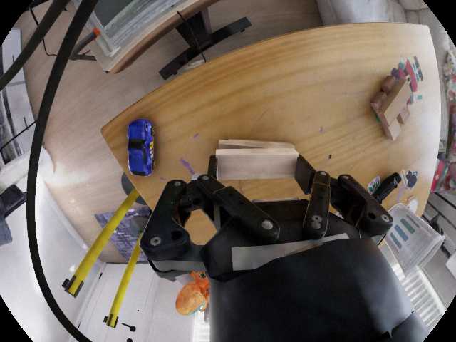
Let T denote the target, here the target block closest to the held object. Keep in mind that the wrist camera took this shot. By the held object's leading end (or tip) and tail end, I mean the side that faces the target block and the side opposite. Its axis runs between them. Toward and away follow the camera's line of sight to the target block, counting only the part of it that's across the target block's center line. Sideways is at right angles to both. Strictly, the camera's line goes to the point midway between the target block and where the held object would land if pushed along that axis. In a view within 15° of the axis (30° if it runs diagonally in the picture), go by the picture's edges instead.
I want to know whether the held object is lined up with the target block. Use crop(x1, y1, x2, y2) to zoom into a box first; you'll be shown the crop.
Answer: crop(180, 70, 340, 230)
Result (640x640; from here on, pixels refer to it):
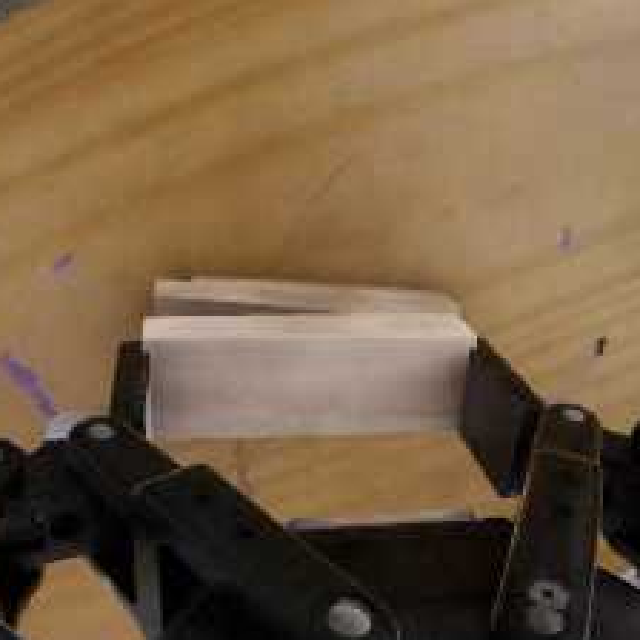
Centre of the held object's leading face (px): (303, 361)
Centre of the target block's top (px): (299, 353)
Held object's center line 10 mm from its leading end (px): (310, 379)
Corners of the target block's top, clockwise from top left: (153, 292), (447, 323), (426, 409), (145, 386)
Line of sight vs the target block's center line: 24.0°
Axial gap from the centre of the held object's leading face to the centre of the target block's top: 10.0 mm
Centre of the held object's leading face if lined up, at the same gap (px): (305, 369)
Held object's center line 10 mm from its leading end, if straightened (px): (310, 378)
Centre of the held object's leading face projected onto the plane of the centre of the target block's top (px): (296, 346)

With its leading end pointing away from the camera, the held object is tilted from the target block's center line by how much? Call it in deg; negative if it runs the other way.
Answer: -1.6

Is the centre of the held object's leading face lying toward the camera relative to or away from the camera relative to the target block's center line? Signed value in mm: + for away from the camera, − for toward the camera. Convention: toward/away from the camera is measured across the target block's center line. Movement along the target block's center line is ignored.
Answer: -2.0

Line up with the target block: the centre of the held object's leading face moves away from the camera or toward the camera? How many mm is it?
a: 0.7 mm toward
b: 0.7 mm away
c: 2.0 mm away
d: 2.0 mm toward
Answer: c

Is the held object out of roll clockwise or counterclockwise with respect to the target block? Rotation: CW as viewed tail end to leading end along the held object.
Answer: Counterclockwise

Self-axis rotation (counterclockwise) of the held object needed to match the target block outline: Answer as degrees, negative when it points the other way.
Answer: -6.4

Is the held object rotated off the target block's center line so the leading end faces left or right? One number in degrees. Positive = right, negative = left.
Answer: -0.1
